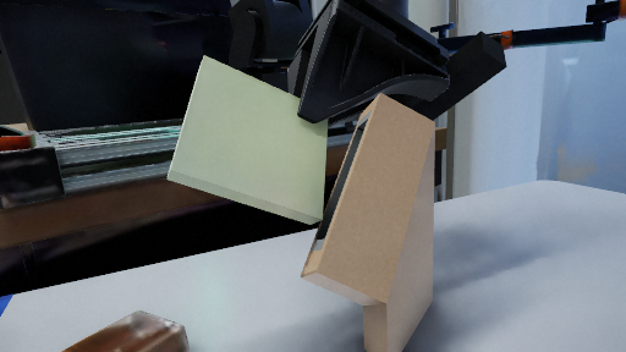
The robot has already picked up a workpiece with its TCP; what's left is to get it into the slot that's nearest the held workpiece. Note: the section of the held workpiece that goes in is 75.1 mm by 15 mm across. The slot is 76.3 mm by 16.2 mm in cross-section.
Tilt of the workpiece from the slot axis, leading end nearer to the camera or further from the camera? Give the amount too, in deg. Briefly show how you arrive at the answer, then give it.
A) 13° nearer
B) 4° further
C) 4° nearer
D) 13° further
If it were straight, the workpiece would be seen about 81° from end-on
It's seen about 68° from end-on
Its tail end leans 81 - 68 = 13° nearer to the camera, so its leading end points further from the camera
So: D
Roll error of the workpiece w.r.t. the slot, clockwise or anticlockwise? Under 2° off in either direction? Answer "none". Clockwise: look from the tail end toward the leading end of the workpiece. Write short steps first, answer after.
Across its leading end, its midline runs from [316, 224] to [323, 114]
Matched to the slot, that would run from [311, 227] to [328, 109]
So it's rolled about 10° anticlockwise
So: anticlockwise
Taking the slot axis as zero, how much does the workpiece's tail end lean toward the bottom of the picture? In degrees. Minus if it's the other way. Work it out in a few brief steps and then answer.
Leading end at [320, 165]
50 mm back along its center line: [237, 137]
If it were straight, that would be at [241, 125]
The difference has a component of 12.0 px toward the bottom of the picture
At about 1.83 px/mm, that's 12.0 / 1.83 = 6.6 mm
Its tail end leans asin(6.6 / 50) = 8° that way, so its leading end points toward the top of the picture
So: +8
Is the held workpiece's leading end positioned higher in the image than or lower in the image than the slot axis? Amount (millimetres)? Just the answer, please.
higher, 0.3 mm
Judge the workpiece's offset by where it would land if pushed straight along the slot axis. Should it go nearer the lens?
Yes
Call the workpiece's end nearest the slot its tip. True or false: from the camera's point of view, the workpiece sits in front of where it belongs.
False
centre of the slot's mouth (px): [342, 177]
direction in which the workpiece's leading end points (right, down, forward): [0.89, 0.28, 0.36]
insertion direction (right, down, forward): [0.89, 0.44, 0.15]
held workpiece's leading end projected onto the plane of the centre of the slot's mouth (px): [337, 173]
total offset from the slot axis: 18.0 mm
